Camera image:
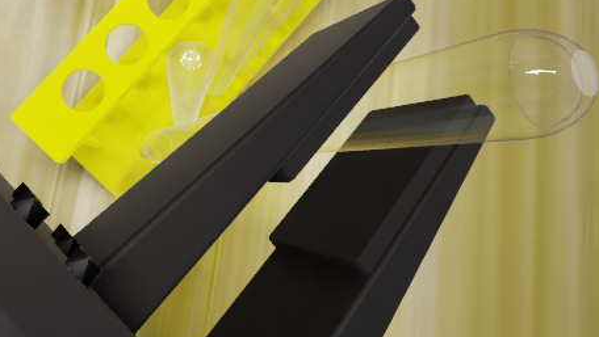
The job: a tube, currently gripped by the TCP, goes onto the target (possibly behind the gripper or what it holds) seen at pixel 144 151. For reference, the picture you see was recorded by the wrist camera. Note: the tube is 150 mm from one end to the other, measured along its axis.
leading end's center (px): (158, 146)
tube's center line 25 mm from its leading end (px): (179, 143)
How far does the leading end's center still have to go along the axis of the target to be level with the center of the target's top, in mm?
Unclear when looking along the axis: probably 0 to 17 mm. A look from the side would settle it.
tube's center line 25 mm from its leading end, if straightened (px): (155, 142)
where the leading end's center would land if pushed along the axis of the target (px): (158, 147)
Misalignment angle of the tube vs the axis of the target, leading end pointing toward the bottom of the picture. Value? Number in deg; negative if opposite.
-0.3
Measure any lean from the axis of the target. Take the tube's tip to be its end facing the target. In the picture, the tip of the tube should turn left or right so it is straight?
right
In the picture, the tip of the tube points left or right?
left
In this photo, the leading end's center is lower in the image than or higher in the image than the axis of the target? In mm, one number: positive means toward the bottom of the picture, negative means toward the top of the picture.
-1.7
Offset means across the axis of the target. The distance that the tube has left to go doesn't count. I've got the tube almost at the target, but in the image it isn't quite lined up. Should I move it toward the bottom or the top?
bottom
